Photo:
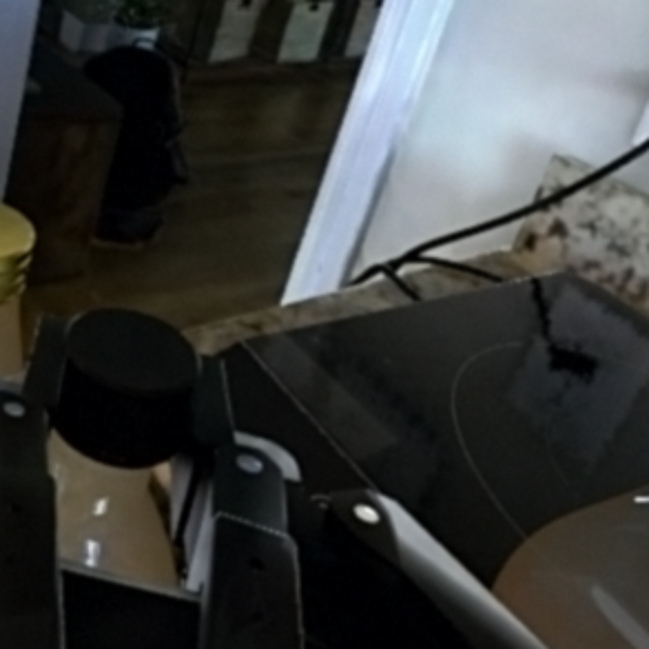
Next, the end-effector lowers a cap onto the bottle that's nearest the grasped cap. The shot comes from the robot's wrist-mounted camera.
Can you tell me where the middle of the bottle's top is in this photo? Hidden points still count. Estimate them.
(106, 420)

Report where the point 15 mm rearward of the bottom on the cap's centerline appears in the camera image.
(130, 358)

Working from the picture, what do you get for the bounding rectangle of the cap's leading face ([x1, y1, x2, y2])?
[47, 373, 182, 470]

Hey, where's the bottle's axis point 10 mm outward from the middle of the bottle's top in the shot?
(116, 385)

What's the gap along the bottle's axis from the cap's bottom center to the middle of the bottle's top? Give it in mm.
5 mm

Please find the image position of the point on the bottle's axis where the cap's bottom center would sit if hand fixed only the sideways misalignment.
(110, 404)

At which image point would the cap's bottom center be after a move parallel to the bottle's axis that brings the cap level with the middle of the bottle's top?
(110, 434)

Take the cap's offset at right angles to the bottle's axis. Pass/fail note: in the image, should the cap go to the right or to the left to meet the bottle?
To the left

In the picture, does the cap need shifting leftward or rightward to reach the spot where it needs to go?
It needs shifting leftward.

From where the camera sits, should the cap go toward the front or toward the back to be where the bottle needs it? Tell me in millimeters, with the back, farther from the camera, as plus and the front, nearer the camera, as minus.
+3 mm

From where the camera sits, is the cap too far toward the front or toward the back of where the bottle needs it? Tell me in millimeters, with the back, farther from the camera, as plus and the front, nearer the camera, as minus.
-3 mm

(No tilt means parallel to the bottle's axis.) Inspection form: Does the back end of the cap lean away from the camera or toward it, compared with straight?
The back end leans 5° away from the camera.

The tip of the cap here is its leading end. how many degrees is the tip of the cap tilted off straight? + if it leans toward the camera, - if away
+5°

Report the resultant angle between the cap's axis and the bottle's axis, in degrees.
5°
